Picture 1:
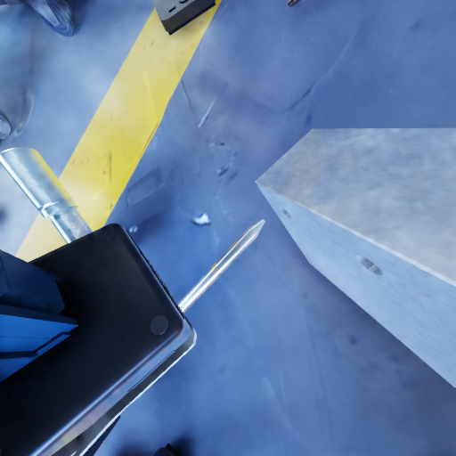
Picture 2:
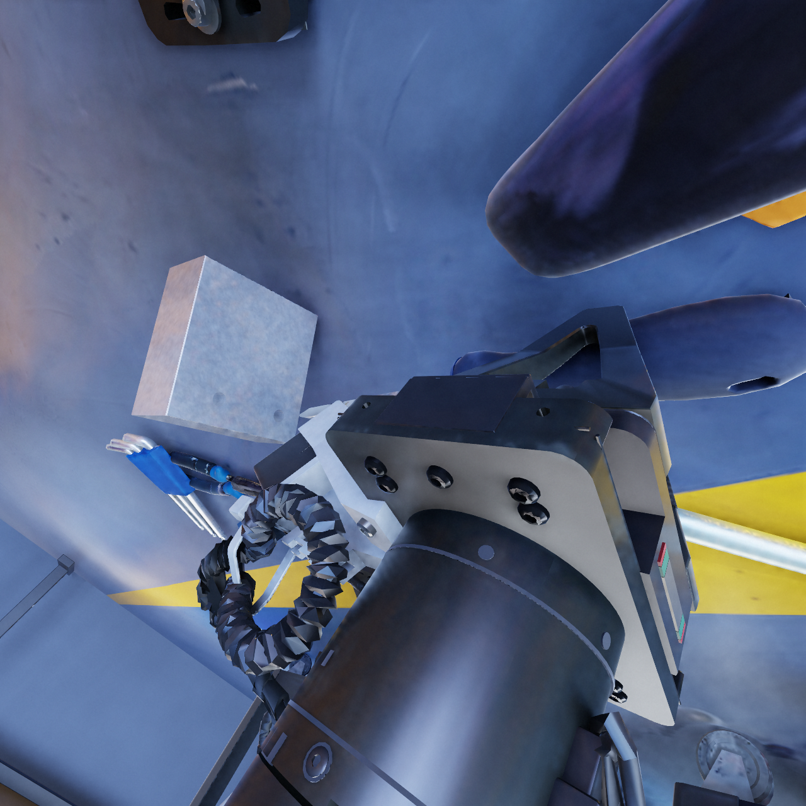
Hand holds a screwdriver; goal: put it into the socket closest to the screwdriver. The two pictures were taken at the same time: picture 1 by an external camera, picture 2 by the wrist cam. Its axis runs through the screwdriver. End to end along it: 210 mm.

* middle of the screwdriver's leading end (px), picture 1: (264, 220)
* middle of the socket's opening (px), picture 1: (284, 212)
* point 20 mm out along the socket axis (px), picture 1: (249, 243)
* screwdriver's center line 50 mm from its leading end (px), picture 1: (194, 291)
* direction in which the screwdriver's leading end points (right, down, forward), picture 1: [0.67, -0.72, -0.16]
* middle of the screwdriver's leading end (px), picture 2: (300, 415)
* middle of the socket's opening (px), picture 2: (278, 416)
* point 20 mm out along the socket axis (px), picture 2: (304, 416)
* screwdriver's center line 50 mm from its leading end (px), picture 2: (374, 404)
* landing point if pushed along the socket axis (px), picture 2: (290, 415)
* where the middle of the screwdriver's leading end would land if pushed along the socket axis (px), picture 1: (276, 208)

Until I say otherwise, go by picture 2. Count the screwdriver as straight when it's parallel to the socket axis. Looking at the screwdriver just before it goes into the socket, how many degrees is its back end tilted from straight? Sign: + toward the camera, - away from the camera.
-3°

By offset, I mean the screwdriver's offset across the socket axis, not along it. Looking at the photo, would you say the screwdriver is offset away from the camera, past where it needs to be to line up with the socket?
Yes

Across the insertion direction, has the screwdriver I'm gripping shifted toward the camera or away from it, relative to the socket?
It has shifted away from the camera.

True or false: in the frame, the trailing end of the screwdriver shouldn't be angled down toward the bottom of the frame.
False
